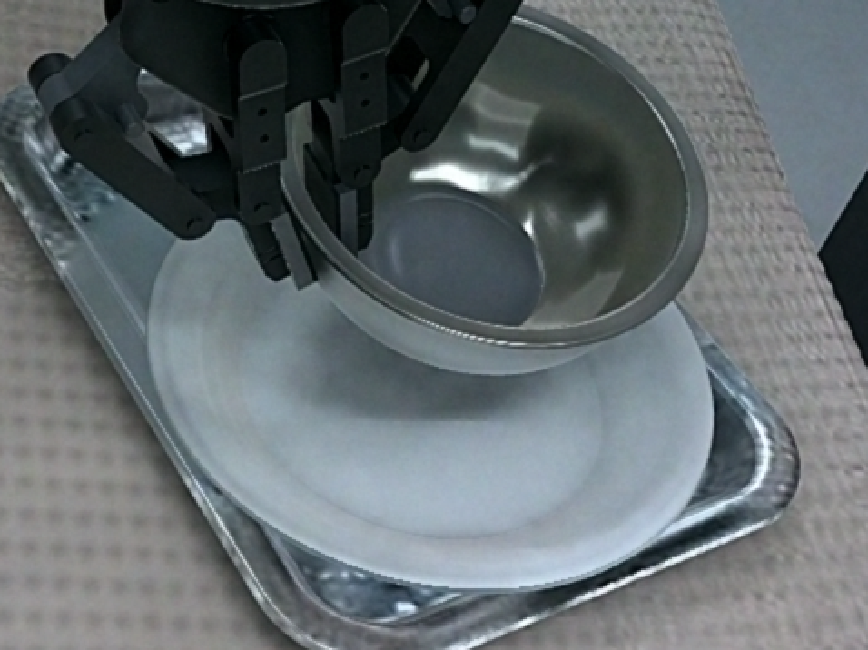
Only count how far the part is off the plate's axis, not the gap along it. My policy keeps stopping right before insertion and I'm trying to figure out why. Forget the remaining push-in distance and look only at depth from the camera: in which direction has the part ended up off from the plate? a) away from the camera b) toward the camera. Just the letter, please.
a

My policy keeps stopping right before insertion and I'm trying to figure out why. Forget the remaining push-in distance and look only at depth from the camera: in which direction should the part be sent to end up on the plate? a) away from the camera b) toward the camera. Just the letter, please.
b

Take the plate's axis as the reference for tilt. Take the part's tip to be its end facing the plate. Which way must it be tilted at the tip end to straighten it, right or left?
right

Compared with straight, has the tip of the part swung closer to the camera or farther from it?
farther

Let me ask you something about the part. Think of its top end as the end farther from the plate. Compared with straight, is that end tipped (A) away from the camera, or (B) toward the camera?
B

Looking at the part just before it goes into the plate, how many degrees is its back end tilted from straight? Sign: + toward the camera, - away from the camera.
+8°
